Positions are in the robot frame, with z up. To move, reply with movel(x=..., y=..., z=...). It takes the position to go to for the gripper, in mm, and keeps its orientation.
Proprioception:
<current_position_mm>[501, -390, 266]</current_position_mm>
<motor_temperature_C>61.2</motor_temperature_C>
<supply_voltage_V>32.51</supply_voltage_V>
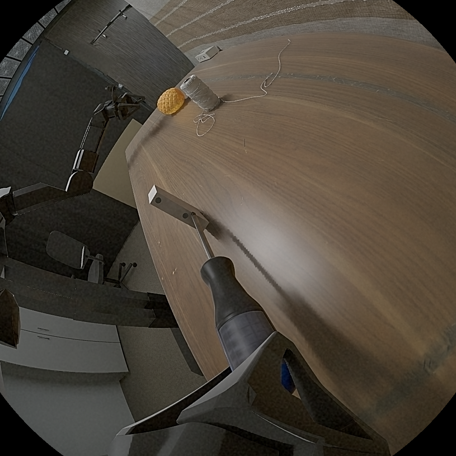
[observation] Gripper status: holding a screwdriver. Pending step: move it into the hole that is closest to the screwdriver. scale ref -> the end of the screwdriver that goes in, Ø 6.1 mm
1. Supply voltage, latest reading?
32.51 V
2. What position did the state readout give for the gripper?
[501, -390, 266]
